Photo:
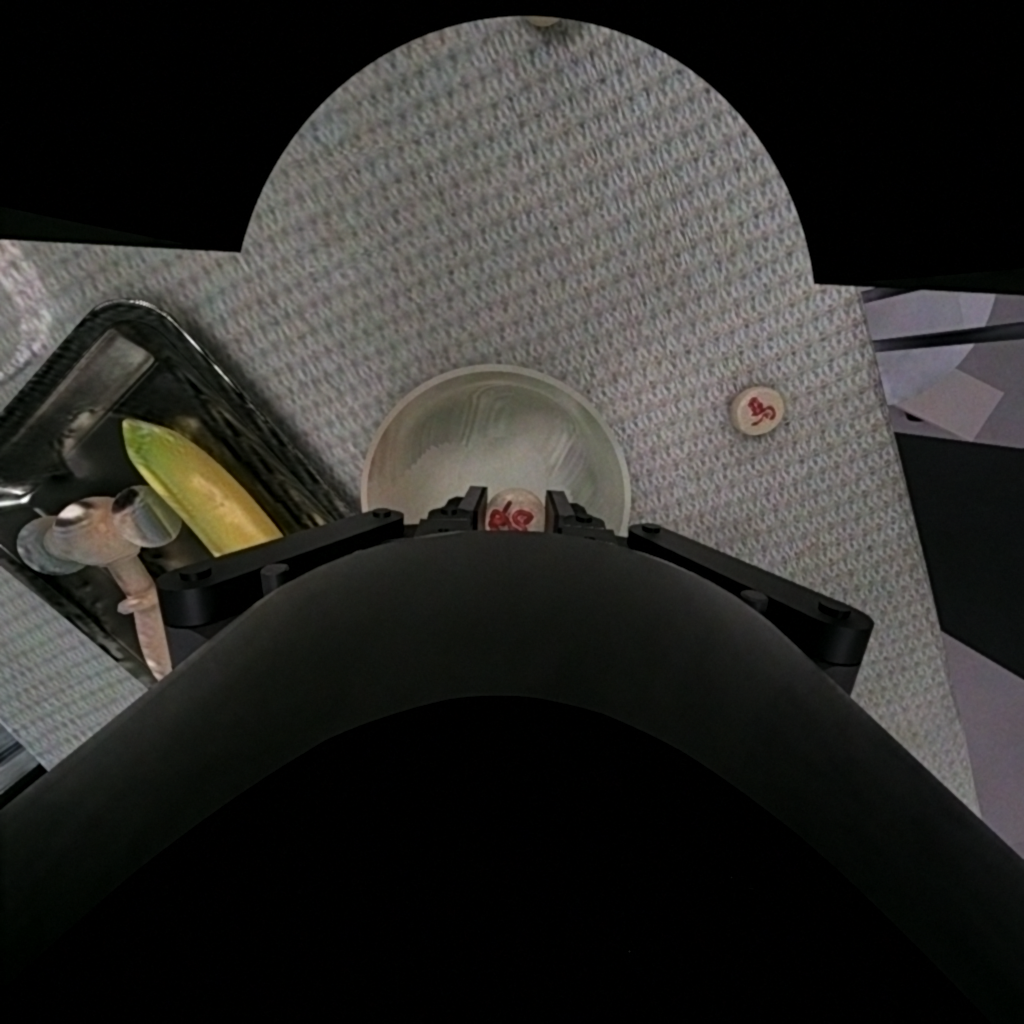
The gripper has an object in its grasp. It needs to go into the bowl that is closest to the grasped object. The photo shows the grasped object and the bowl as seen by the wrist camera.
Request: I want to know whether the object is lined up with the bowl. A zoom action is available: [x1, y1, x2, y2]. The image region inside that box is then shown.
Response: [340, 220, 890, 770]
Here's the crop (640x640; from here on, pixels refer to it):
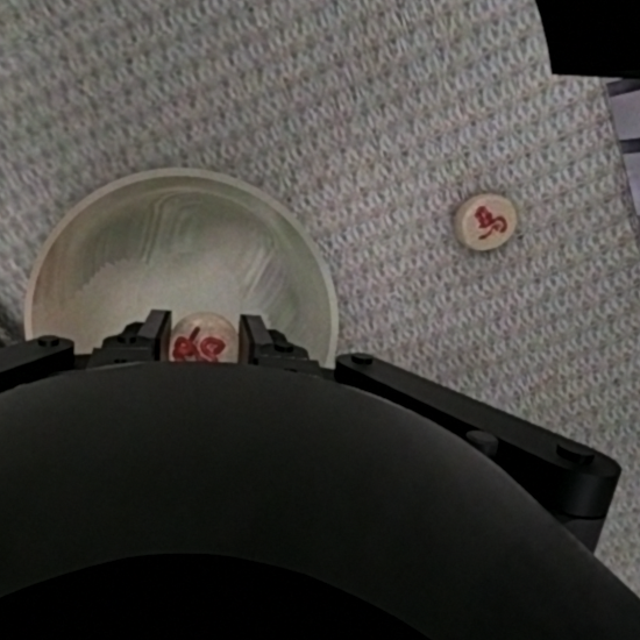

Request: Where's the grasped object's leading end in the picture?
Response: (204, 342)

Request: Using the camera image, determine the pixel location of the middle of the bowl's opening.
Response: (180, 333)

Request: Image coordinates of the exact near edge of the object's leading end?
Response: (209, 310)

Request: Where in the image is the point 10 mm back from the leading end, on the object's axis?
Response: (203, 352)

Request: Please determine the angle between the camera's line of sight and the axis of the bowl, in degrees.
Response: 16°

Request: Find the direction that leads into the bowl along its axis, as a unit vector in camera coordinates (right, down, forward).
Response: [0.03, -0.29, 0.96]

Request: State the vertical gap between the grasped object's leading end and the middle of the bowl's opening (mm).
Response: 16 mm

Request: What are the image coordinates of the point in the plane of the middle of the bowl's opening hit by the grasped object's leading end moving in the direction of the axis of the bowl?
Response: (204, 330)

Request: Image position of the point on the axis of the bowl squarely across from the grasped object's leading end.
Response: (177, 345)

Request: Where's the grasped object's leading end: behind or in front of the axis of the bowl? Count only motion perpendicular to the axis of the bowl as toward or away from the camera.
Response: In front

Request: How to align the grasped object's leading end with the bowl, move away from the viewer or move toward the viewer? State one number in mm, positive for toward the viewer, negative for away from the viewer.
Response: -3

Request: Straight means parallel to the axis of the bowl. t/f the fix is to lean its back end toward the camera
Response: true
